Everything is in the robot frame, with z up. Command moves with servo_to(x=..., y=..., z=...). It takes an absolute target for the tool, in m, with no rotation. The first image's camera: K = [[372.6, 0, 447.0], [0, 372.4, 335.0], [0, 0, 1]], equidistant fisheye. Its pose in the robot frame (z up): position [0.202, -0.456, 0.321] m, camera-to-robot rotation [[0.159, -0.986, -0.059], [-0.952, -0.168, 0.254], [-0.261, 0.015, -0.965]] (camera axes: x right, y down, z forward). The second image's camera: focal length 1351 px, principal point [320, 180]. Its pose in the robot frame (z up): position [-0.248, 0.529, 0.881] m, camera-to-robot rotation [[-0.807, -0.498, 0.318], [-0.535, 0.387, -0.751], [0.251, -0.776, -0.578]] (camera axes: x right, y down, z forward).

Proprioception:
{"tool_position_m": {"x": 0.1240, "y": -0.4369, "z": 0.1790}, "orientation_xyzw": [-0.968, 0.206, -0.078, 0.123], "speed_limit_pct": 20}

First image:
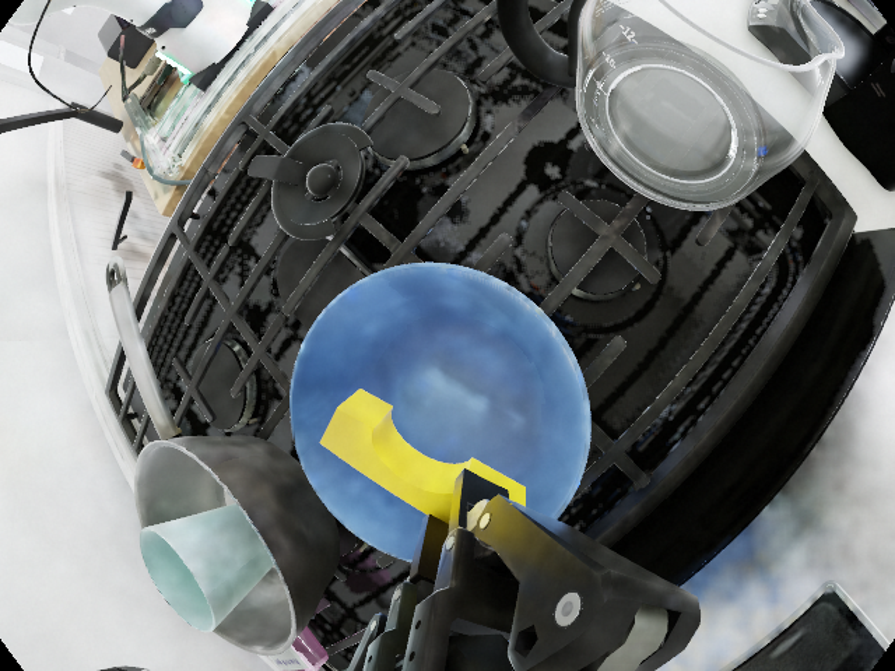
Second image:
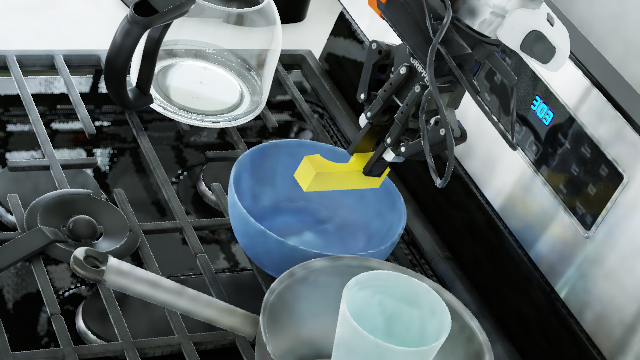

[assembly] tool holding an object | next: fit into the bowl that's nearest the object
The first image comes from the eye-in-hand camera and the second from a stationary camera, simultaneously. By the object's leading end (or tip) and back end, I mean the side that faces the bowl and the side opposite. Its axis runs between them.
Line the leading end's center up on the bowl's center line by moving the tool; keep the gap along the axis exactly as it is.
servo_to(x=0.1303, y=-0.4249, z=0.1790)
